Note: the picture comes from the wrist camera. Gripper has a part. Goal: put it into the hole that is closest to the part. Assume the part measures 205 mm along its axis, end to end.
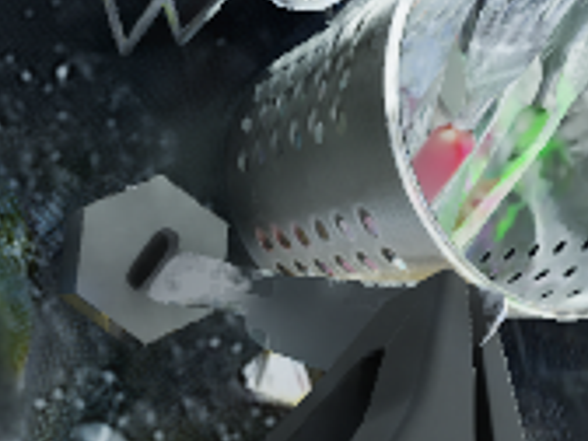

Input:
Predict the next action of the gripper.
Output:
Swing the part's rear end 4.3 degrees up in the image and 5.8 degrees away from the camera, pivoting on its leading end. Shift the part 5.5 mm up in the image. Then guide it straight in.

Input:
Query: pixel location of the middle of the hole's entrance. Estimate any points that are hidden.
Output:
(153,258)

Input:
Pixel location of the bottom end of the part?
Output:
(162,274)

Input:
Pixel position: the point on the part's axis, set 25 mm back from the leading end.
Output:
(179,278)

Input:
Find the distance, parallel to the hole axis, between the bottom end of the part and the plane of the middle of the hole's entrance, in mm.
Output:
Can't tell exactly at this size: probably 0 to 13 mm. A closer look would settle it.

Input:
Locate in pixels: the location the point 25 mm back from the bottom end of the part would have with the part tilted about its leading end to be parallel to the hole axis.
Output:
(186,271)

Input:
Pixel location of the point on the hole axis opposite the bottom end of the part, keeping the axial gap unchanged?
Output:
(156,258)

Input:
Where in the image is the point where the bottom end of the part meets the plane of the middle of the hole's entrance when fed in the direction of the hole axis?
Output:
(160,274)
